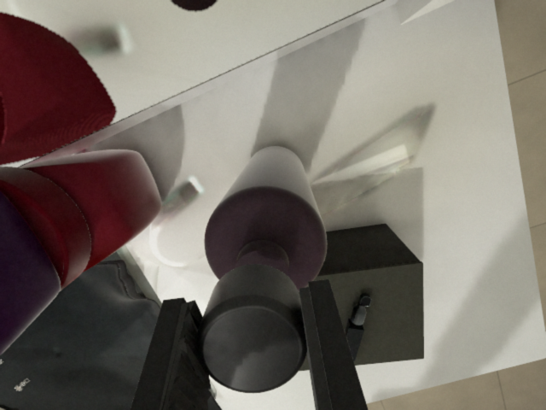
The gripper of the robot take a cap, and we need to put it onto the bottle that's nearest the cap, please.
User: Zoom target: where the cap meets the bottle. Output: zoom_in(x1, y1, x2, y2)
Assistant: zoom_in(170, 190, 360, 380)
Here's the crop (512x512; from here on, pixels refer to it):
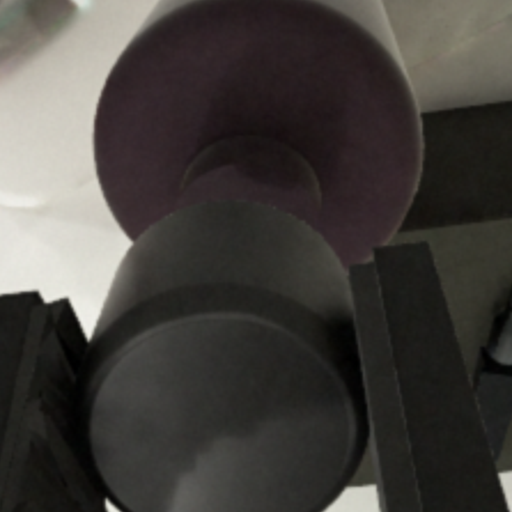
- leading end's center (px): [231, 310]
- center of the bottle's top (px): [246, 231]
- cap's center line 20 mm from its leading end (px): [222, 412]
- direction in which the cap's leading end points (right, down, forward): [-0.01, -0.23, 0.97]
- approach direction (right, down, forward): [0.04, -0.31, 0.95]
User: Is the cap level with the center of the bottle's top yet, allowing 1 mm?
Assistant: no
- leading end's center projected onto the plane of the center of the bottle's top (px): [245, 215]
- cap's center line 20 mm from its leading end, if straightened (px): [214, 424]
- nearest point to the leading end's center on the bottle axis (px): [232, 329]
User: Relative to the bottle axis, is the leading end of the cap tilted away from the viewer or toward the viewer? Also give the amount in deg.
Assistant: away, 5 degrees
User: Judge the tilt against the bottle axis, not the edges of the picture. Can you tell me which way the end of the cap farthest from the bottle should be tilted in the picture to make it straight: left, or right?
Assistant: Left
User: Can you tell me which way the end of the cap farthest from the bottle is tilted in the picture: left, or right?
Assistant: Right
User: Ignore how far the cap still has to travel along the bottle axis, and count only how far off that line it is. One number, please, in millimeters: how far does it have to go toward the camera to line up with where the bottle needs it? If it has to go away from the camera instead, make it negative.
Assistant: -3.1 mm
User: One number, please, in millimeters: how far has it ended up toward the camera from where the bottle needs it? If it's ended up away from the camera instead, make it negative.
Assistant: +3.1 mm
